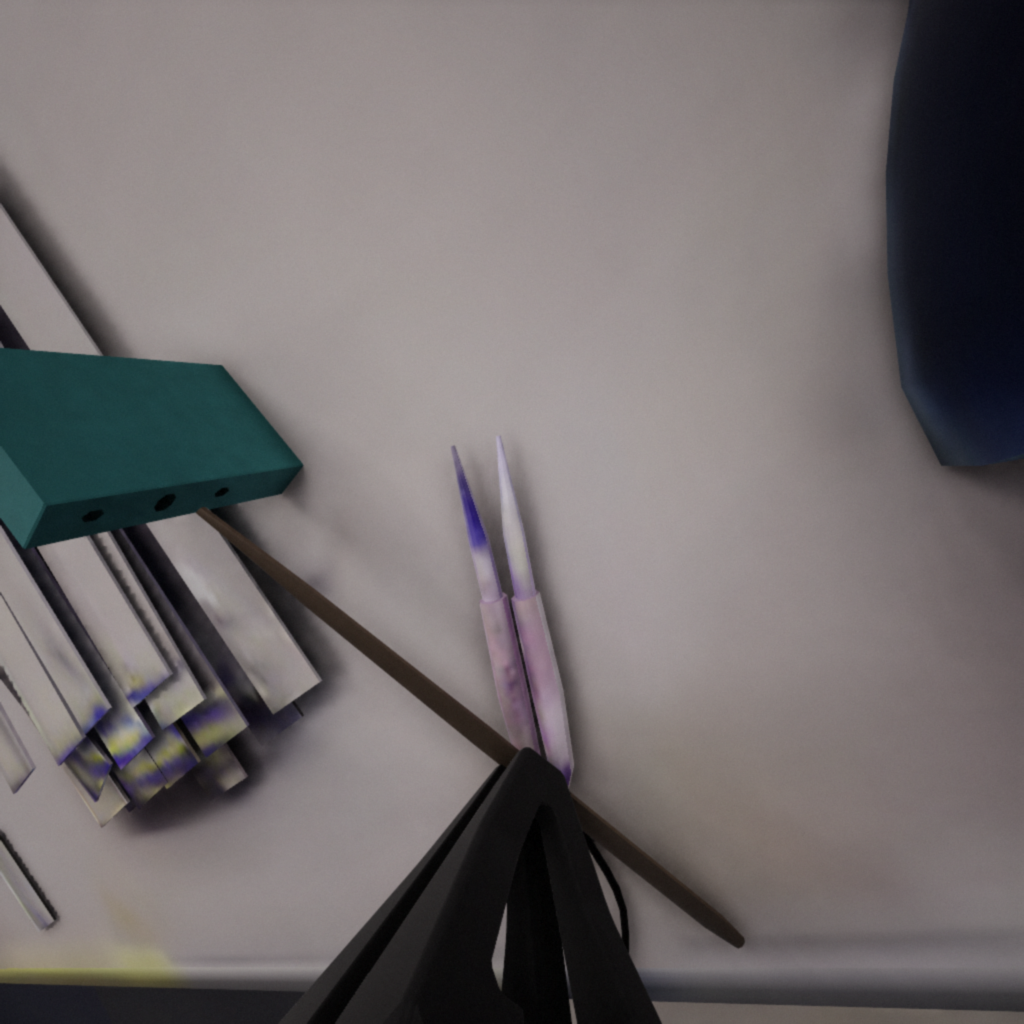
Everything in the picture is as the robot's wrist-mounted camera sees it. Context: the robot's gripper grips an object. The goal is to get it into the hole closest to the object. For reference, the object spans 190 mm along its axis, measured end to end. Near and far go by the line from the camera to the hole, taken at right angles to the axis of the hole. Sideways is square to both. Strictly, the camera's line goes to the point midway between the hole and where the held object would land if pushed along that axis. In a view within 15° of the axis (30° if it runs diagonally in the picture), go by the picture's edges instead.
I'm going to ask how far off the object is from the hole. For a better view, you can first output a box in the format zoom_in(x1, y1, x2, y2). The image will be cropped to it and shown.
zoom_in(130, 440, 300, 610)
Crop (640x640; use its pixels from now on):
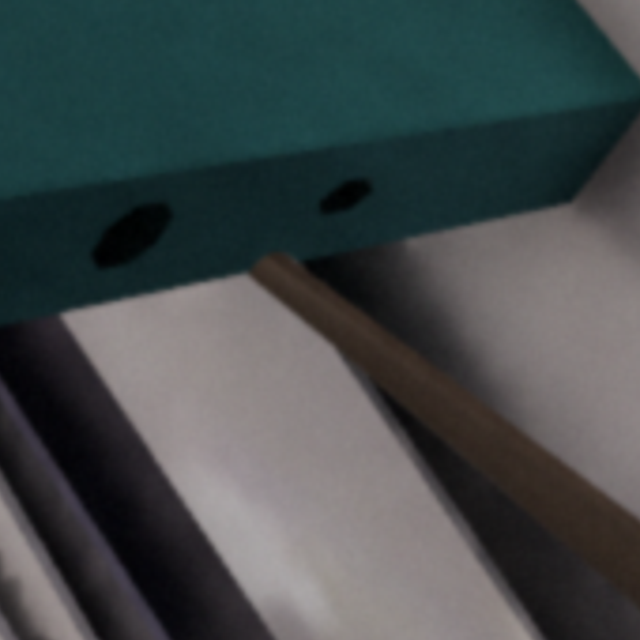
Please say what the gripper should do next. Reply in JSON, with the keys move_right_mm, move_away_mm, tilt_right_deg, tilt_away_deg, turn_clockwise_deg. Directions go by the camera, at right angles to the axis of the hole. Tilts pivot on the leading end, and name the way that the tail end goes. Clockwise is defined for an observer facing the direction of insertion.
{"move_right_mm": -5.3, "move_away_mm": 0.2, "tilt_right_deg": -12, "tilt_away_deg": -3, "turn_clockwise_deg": 0}
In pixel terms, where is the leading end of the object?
(266, 264)
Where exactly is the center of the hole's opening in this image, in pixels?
(132, 235)
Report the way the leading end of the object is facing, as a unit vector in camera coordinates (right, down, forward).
[-0.76, -0.64, -0.07]
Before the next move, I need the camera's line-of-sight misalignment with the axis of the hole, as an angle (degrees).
63.2
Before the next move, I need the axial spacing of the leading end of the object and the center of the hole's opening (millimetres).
6
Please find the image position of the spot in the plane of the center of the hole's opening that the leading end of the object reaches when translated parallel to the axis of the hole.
(210, 192)
